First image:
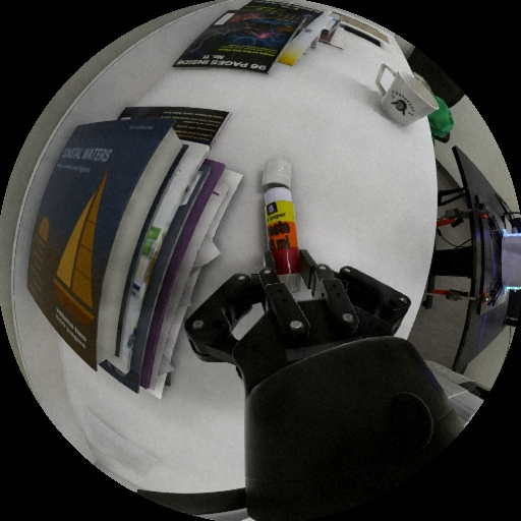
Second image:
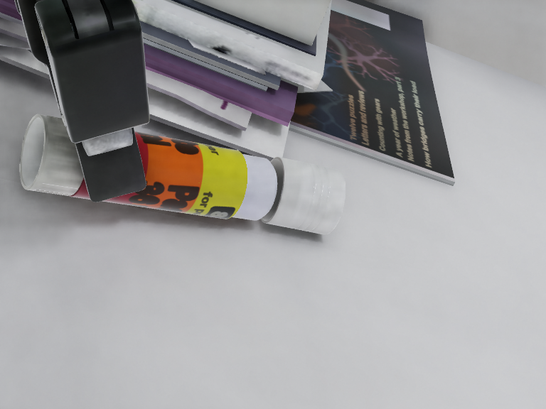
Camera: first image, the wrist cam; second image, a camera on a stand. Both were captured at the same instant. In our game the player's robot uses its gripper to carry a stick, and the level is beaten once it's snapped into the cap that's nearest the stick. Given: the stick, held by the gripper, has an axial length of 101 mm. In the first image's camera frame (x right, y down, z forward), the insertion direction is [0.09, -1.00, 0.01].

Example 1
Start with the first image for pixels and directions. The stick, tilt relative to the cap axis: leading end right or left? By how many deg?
10 deg left

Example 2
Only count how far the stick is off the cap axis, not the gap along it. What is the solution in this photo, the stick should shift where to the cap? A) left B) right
A

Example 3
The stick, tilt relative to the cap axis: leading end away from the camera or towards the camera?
away

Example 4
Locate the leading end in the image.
(277,192)

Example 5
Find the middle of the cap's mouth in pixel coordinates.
(275,188)

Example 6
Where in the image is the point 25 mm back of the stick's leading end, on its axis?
(280,214)

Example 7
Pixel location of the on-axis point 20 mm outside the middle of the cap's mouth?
(274,206)

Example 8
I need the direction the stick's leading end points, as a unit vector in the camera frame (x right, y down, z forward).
[-0.08, -0.99, 0.07]

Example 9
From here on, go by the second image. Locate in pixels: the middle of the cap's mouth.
(270,189)

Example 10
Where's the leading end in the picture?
(263,189)

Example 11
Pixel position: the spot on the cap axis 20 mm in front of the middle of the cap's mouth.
(226,181)

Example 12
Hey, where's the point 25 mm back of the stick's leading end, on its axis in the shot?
(211,181)

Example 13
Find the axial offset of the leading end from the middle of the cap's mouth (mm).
4.1

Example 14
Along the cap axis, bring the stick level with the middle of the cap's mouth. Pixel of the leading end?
(271,191)

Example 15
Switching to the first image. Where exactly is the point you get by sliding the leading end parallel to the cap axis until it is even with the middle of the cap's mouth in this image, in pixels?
(277,188)
